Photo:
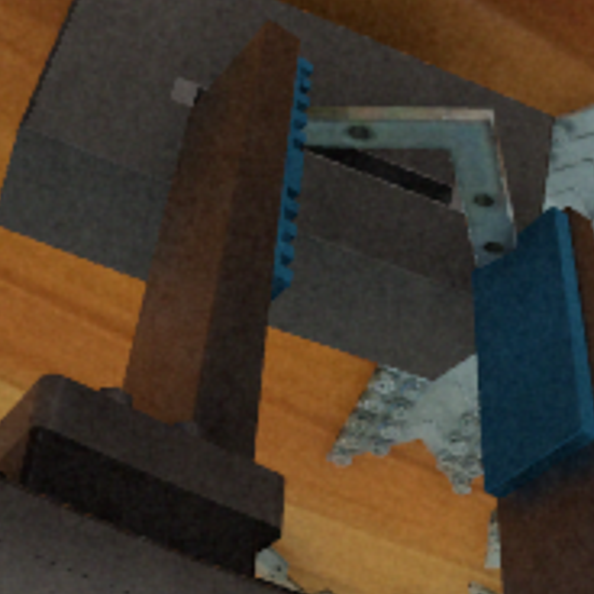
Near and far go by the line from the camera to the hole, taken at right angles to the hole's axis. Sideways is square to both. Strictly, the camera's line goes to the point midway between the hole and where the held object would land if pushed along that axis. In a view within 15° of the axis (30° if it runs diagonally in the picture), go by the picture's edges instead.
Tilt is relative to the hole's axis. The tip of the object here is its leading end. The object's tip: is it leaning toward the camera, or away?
toward

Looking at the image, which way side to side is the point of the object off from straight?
Left

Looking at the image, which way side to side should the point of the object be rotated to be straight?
Right

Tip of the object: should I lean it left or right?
Right.

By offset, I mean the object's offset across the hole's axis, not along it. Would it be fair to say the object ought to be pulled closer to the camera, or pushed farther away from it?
pushed

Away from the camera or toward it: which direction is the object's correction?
Away from the camera.
